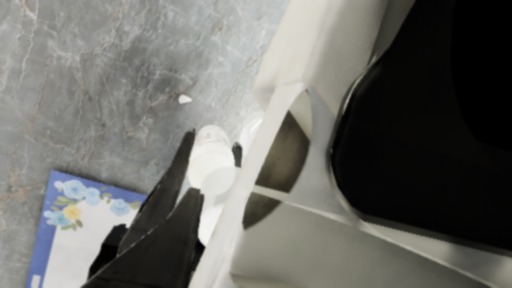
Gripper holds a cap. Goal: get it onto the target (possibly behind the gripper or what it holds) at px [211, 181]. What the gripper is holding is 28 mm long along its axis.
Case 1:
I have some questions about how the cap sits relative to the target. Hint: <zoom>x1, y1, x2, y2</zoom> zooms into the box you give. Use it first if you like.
<zoom>200, 130, 300, 230</zoom>
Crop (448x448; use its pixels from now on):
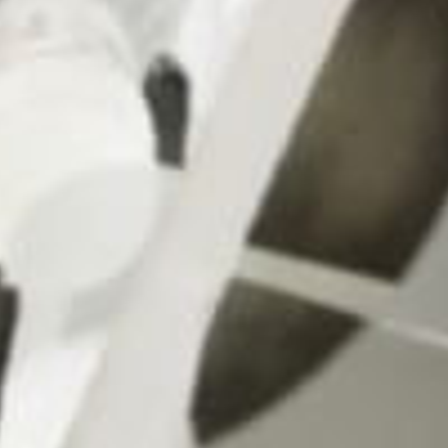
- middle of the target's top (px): (51, 229)
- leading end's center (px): (126, 267)
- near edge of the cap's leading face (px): (131, 159)
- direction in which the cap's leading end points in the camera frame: [-0.09, -0.42, 0.90]
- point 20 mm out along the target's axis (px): (42, 330)
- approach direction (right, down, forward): [-0.09, -0.36, 0.93]
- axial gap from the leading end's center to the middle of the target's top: 5.8 mm
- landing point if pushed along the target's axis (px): (125, 240)
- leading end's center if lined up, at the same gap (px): (49, 256)
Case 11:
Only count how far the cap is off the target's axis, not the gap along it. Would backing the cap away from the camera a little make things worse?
Yes
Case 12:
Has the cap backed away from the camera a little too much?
Yes
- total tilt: 4°
